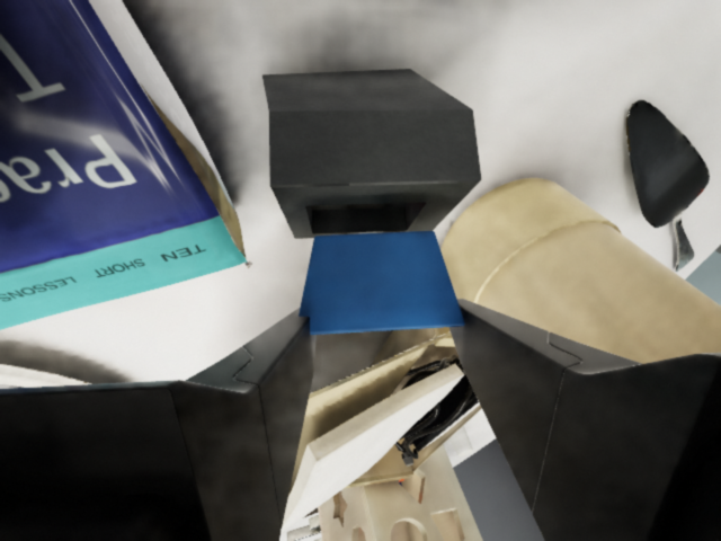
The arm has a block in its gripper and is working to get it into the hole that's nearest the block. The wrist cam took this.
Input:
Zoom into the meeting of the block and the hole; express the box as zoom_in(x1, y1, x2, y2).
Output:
zoom_in(300, 150, 570, 420)
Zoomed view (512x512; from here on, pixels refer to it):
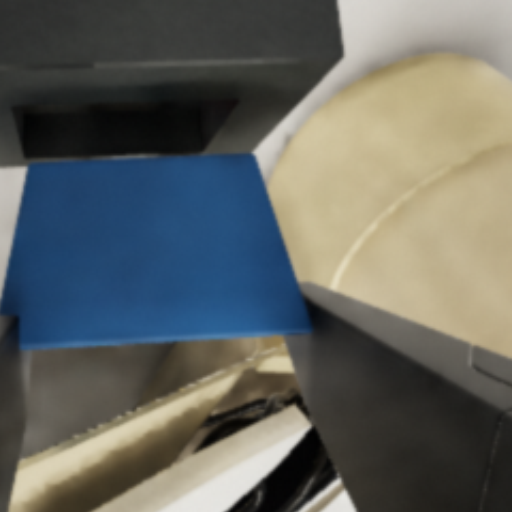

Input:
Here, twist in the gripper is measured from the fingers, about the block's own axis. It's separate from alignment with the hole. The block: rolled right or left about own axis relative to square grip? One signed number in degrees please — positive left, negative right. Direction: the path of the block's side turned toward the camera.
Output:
0

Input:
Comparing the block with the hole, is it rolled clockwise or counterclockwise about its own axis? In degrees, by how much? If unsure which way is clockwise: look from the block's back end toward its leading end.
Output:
counterclockwise, 2 deg

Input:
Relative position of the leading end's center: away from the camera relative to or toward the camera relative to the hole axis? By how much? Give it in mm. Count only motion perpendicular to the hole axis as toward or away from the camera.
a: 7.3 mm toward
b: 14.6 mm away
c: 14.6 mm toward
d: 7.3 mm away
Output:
c

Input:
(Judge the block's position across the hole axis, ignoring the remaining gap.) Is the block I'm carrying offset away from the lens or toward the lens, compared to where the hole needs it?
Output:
It's offset toward the lens.

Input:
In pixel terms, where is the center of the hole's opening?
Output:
(120, 132)

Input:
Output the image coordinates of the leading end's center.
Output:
(135, 179)

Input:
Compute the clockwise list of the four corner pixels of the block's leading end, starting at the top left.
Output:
(25, 161), (257, 151), (217, 192), (42, 200)

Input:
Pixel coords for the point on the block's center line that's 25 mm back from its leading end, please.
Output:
(143, 317)

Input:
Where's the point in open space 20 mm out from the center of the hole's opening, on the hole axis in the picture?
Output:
(126, 226)

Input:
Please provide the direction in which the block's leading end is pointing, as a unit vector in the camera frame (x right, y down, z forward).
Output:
[-0.05, -0.99, 0.14]

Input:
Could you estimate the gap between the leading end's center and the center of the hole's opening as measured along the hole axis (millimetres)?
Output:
13.9 mm

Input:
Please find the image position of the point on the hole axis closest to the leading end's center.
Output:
(124, 197)

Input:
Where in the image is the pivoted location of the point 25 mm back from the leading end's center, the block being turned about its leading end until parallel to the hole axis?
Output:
(144, 317)

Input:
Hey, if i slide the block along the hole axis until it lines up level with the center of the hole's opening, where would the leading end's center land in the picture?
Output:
(130, 106)
